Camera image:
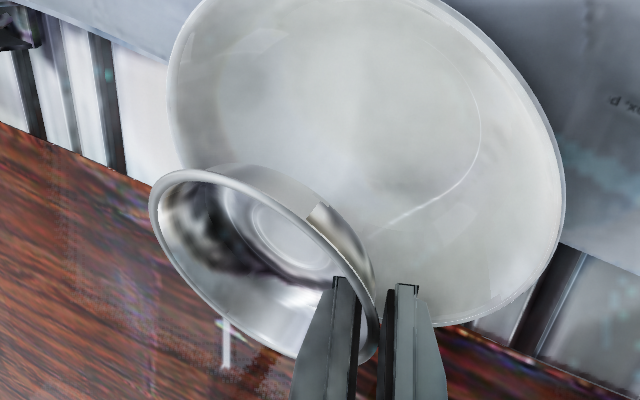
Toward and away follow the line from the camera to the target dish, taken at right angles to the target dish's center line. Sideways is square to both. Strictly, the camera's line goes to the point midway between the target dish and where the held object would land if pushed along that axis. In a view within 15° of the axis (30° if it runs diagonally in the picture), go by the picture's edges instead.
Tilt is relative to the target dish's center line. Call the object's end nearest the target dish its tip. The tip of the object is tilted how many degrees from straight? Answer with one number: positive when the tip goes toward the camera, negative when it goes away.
+9°
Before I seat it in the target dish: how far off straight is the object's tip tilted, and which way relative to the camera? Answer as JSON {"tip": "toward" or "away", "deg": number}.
{"tip": "toward", "deg": 9}
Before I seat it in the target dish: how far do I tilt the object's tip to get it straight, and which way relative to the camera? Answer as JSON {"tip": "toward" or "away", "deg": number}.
{"tip": "away", "deg": 9}
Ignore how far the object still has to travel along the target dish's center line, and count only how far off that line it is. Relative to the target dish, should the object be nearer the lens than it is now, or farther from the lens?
Nearer
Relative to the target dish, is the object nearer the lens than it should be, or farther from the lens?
Farther
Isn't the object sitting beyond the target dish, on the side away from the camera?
Yes
